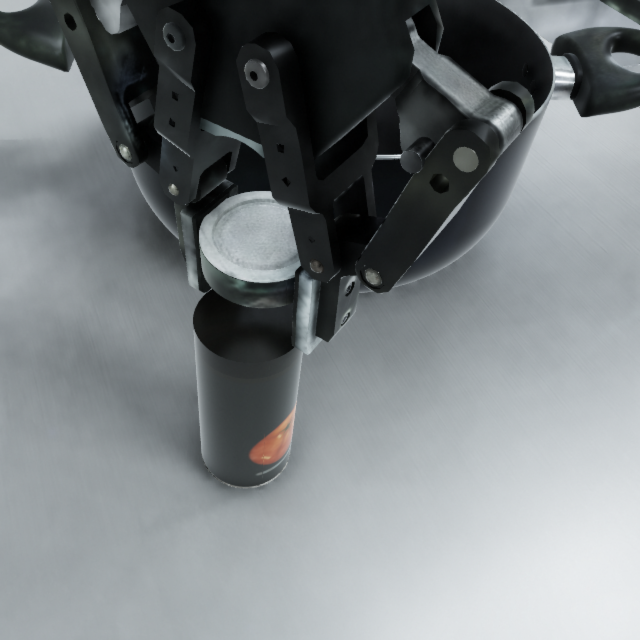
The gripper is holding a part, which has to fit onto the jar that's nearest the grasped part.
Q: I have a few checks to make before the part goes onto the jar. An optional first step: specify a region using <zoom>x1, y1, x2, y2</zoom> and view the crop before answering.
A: <zoom>140, 150, 400, 410</zoom>
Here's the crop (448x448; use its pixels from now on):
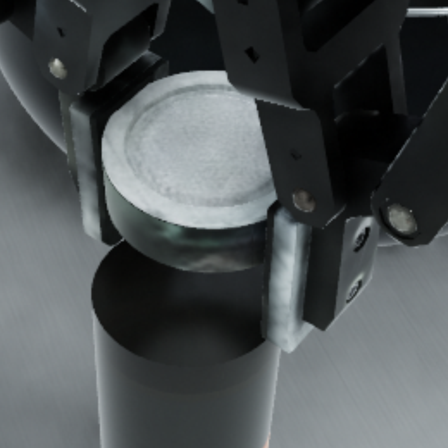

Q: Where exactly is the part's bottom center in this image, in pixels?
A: x=212, y=191

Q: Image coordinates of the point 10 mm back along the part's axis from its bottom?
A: x=212, y=154

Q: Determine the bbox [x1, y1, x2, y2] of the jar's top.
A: [91, 221, 286, 366]

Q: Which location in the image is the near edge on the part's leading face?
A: x=210, y=272

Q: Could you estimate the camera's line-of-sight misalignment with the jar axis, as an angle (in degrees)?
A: 42.1

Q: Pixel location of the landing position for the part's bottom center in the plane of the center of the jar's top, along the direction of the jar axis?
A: x=208, y=282

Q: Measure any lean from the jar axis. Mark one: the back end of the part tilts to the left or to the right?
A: left

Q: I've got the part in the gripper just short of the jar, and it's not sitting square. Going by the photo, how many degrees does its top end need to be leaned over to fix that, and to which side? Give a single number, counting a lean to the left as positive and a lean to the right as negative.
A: -2.1°

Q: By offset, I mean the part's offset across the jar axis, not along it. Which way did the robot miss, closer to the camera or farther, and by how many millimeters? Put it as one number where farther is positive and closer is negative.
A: +2.4 mm

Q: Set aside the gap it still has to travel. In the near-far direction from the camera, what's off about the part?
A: It's too far from the camera.

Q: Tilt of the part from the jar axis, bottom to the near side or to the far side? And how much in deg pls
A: 3.5 deg to the far side

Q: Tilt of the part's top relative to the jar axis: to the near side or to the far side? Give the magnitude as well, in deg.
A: 3.5 deg to the near side

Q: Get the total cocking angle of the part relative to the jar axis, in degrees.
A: 4.1
